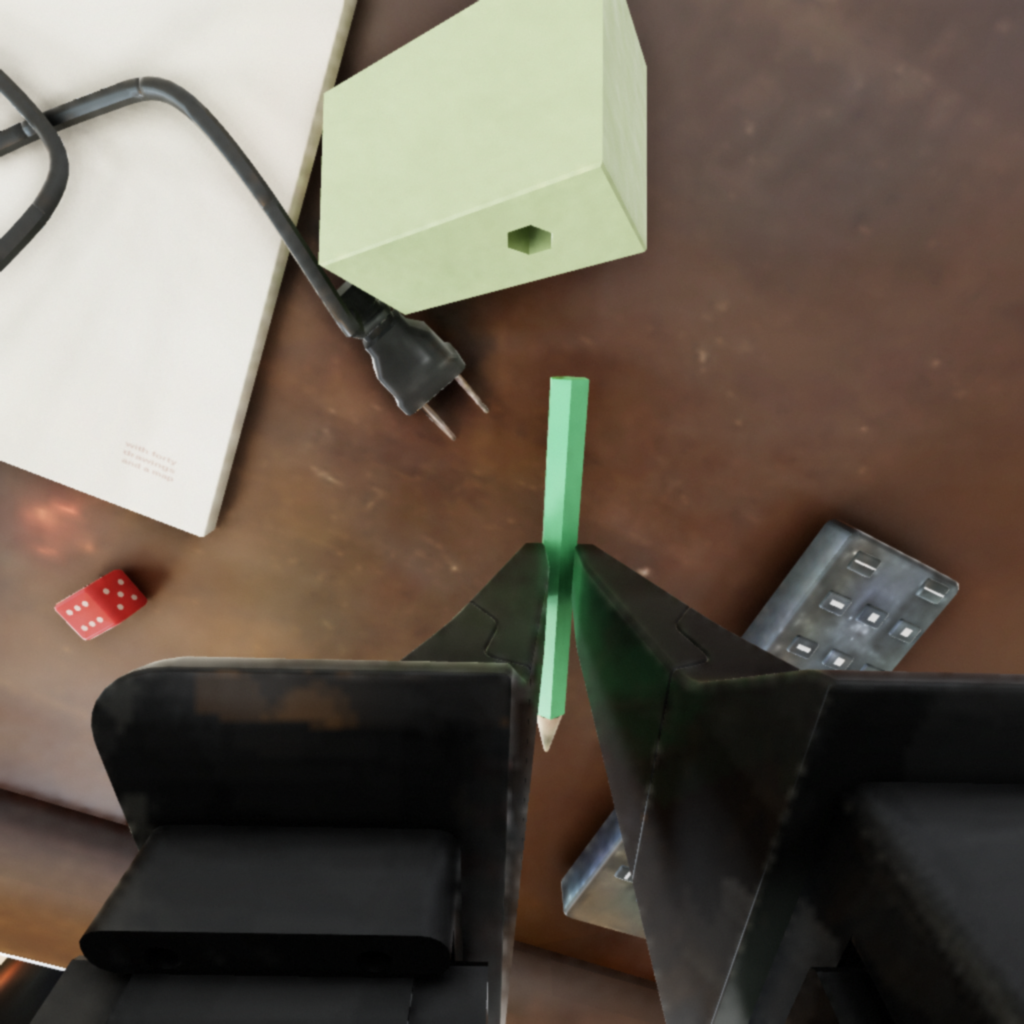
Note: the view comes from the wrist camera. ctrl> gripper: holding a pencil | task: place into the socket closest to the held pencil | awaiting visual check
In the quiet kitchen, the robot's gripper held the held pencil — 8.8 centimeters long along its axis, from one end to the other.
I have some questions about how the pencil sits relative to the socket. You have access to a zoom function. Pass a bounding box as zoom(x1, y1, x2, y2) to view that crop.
zoom(320, 100, 720, 500)
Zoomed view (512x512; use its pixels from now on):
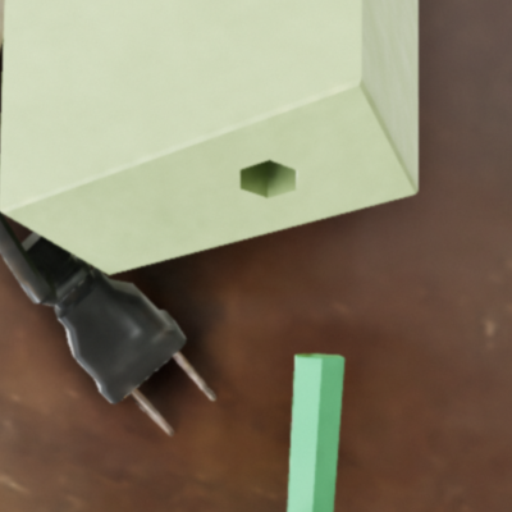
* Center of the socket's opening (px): (268, 180)
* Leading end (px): (319, 355)
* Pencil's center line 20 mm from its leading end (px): (311, 487)
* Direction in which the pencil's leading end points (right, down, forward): [0.03, -0.94, -0.33]
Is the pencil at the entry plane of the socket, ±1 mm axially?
No
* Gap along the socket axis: 20.8 mm
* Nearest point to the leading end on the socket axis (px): (267, 333)
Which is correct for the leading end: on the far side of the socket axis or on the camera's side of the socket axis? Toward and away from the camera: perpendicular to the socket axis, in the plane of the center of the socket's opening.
Far side
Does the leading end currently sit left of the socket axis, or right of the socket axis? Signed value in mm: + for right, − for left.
+7.2
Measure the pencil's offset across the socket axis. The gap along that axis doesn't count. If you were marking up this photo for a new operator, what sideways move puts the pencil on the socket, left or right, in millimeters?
Left, 7.2 mm
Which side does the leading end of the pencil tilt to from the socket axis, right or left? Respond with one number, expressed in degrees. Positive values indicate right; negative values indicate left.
+2
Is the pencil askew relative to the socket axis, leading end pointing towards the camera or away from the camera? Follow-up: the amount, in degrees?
Towards, 22 degrees
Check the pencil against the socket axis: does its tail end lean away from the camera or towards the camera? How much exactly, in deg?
Away, 22 degrees
